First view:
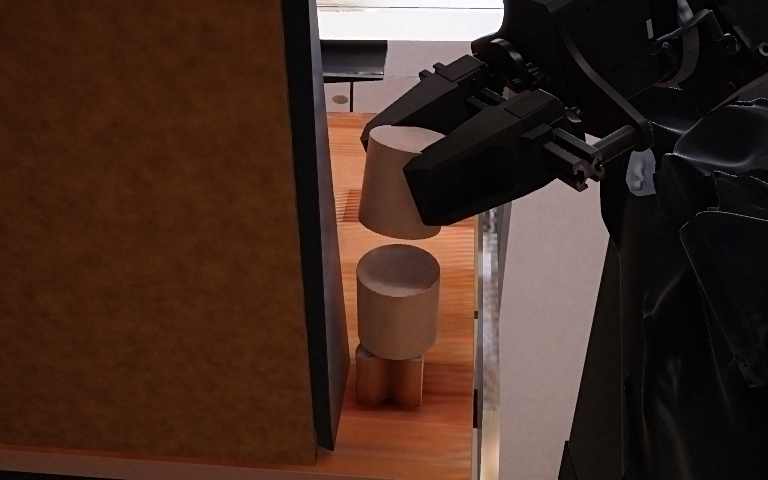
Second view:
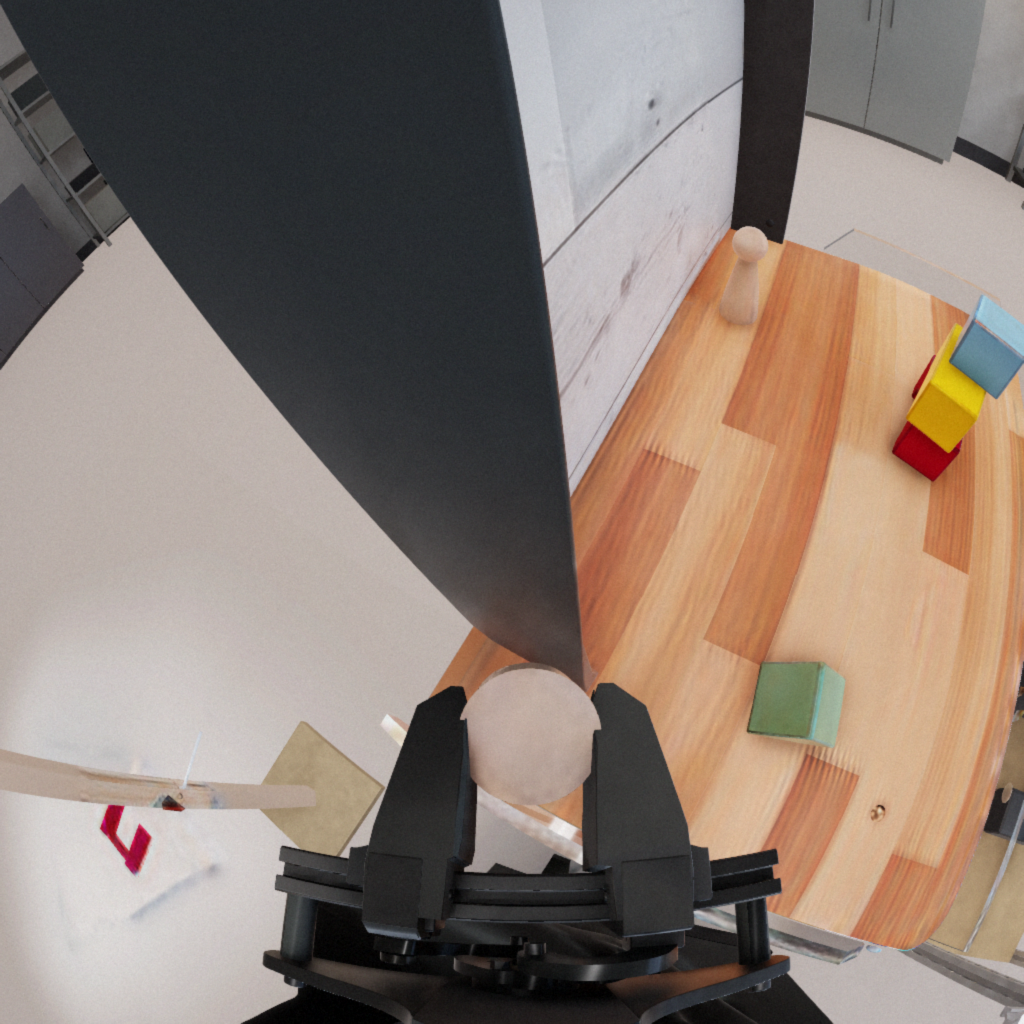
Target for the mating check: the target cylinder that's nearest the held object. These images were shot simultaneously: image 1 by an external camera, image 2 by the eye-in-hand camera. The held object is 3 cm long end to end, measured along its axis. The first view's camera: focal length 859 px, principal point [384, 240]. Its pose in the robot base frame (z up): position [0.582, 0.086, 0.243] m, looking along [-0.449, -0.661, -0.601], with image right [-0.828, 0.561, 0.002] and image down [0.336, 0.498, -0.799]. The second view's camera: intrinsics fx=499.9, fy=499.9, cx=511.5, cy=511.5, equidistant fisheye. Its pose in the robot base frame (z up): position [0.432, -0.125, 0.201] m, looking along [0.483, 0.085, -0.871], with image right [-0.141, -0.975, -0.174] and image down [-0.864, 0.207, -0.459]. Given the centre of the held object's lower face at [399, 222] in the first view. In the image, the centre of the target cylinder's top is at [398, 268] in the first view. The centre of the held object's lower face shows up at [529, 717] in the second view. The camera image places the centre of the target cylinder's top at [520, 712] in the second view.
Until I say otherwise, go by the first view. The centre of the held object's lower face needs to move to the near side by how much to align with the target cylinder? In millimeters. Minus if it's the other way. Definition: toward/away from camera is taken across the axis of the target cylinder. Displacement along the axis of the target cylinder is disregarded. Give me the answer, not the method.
5.6
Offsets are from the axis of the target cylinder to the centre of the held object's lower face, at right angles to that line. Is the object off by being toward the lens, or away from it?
Away from the lens, 5.6 mm.
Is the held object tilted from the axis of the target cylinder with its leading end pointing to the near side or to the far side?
Near side
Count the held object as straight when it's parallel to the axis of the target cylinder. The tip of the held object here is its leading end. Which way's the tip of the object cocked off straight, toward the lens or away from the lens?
Toward
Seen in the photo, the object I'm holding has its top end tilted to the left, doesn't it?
No
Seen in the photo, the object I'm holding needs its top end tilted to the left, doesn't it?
Yes
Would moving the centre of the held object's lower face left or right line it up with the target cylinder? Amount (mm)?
0.1 mm left
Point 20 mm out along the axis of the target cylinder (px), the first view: [399, 222]
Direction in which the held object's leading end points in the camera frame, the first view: [-0.14, 0.90, 0.41]
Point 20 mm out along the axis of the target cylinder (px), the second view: [507, 705]
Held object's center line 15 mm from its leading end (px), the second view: [529, 726]
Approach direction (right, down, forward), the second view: [0.17, 0.46, 0.87]
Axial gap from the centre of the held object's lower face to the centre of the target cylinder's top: 16.0 mm
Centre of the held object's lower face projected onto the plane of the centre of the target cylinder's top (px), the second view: [537, 720]
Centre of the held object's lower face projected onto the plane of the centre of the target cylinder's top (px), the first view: [398, 258]
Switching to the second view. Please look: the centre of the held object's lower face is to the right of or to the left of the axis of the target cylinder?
Right
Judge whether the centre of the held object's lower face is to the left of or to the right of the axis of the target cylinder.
Right
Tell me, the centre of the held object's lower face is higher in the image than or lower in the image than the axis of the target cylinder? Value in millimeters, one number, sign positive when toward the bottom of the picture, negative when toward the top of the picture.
2.7
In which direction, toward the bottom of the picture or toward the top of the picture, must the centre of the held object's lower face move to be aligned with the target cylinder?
Up
